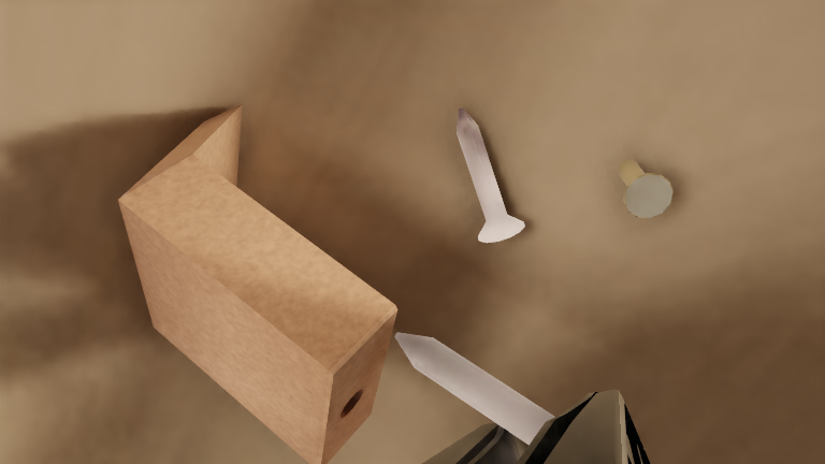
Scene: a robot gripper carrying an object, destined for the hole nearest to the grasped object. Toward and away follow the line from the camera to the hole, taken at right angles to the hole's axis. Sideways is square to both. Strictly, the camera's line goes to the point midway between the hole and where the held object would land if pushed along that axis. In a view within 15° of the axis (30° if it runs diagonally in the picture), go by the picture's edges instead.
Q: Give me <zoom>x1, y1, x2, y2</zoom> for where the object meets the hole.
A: <zoom>290, 114, 640, 464</zoom>
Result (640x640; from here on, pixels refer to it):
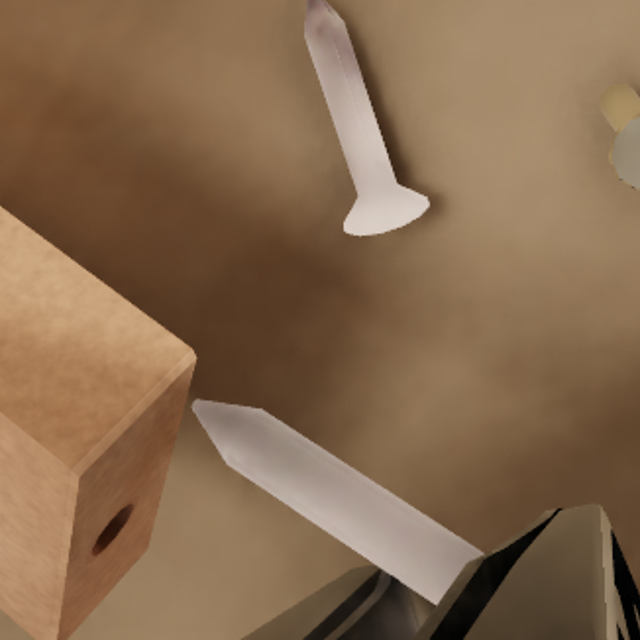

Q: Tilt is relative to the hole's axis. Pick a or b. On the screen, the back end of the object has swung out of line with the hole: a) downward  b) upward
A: b

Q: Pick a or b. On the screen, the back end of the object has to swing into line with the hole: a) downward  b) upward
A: a

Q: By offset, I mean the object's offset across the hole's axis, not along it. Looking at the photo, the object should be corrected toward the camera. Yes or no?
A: No

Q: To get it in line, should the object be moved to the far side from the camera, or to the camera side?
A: To the far side from the camera, 14.1 mm.

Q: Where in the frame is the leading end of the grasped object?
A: (194, 403)

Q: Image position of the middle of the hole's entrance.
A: (112, 530)

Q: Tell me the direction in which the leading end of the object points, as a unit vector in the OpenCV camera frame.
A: [-0.81, -0.48, 0.34]

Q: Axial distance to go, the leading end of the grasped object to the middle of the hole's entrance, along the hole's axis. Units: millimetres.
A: 2.3 mm

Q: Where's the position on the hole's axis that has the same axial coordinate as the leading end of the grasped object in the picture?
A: (135, 548)

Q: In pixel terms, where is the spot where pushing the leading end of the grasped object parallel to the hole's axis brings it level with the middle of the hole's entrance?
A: (168, 383)

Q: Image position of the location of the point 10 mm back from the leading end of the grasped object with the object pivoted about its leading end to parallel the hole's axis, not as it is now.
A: (315, 494)
